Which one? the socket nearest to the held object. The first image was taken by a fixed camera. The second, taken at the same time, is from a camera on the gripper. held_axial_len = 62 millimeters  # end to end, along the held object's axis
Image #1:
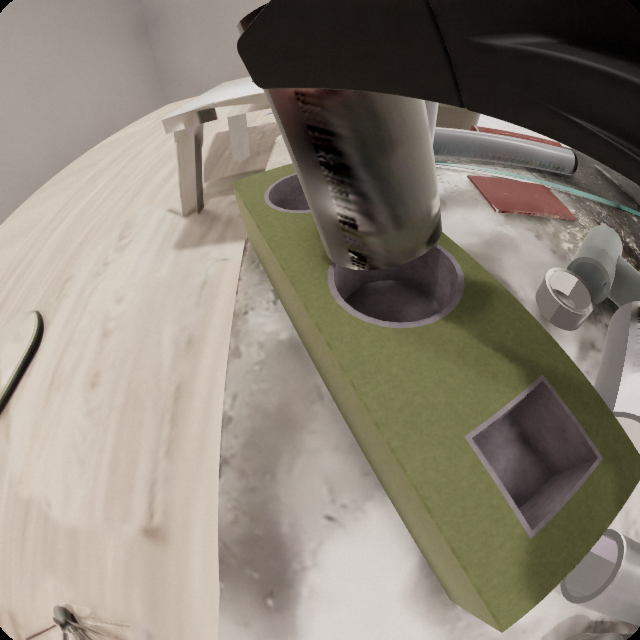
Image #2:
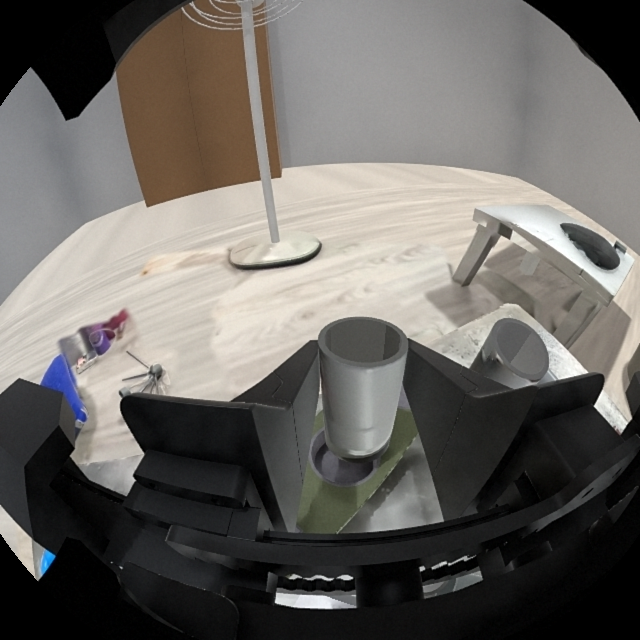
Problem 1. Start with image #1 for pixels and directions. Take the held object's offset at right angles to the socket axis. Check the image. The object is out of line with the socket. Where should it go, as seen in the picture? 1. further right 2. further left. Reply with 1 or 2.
1

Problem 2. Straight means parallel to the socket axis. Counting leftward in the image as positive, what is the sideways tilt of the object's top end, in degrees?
13°

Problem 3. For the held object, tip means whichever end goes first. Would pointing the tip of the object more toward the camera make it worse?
Yes

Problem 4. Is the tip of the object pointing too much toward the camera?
Yes

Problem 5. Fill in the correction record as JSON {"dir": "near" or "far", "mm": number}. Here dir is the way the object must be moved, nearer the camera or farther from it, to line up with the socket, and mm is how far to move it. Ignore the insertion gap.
{"dir": "near", "mm": 7.8}
